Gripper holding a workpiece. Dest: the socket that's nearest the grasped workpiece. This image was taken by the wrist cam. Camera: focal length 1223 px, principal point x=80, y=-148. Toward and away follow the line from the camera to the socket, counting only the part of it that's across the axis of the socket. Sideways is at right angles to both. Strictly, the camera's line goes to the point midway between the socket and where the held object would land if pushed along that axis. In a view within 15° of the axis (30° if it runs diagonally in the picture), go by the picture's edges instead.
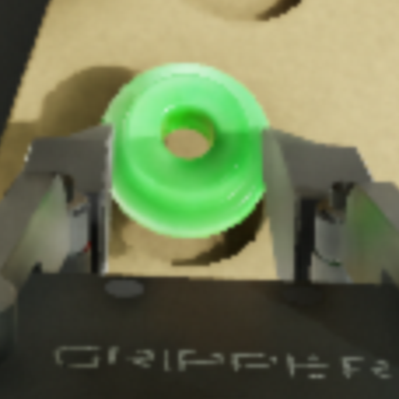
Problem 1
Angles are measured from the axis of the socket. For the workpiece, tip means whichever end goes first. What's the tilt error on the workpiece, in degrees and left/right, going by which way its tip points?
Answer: 6° right
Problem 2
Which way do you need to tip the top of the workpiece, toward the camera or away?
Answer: away
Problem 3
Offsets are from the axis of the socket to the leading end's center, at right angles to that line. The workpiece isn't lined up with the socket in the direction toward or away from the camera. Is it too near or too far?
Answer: Too near
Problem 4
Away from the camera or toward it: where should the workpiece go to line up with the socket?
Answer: Away from it
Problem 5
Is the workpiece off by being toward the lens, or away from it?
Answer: Toward the lens, 2.9 mm.
